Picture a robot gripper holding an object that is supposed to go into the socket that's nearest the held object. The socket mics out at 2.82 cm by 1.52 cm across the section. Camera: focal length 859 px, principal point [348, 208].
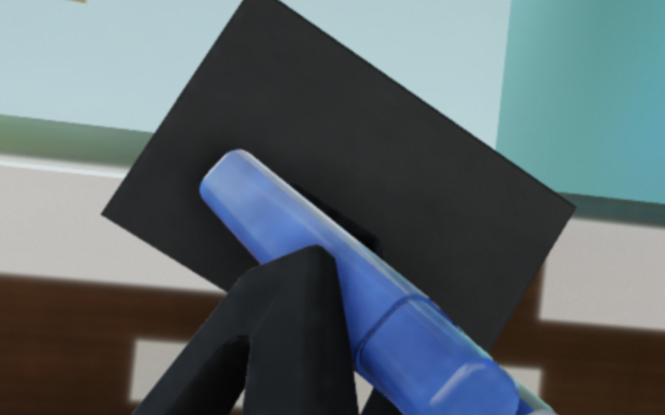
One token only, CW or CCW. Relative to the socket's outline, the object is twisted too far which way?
CW

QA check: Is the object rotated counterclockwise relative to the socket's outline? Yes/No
No

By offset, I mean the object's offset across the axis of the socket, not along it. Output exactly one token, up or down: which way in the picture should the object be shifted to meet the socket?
down

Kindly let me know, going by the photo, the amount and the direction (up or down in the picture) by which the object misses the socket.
Up, 7.1 mm

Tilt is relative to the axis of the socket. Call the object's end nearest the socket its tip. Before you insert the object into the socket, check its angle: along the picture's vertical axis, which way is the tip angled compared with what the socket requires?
Up

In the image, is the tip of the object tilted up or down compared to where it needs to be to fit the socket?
up

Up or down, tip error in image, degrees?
Up 17°

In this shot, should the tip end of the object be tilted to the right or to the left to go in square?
It should be tilted to the right.

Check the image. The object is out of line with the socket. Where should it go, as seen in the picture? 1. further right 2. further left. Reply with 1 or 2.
1

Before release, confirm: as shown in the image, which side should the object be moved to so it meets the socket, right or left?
Right

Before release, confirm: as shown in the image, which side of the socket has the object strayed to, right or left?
Left

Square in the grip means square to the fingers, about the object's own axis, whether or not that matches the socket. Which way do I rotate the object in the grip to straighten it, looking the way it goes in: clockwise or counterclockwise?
counterclockwise
